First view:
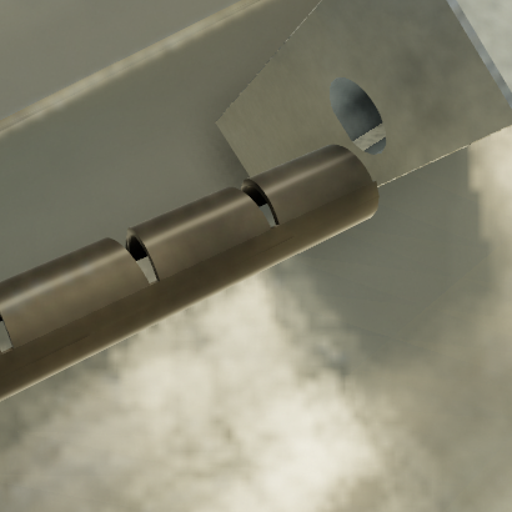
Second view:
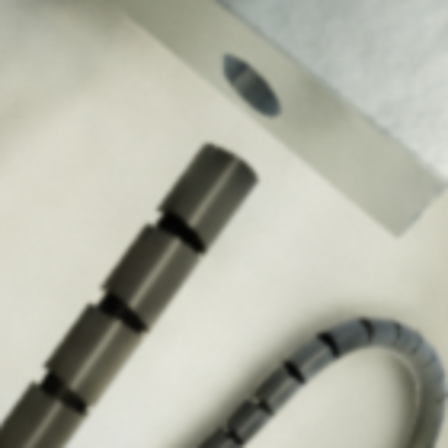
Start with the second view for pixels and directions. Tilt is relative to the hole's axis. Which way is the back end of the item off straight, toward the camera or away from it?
Toward the camera, by 10°.

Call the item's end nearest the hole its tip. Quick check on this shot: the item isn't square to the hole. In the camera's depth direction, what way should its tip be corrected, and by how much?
Toward the camera, 10°

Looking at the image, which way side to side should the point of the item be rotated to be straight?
Right

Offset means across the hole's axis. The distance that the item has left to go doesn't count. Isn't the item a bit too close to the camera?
No

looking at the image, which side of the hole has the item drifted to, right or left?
right

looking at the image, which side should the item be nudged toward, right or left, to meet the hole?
left

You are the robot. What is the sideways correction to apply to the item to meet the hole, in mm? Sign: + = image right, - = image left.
-5 mm
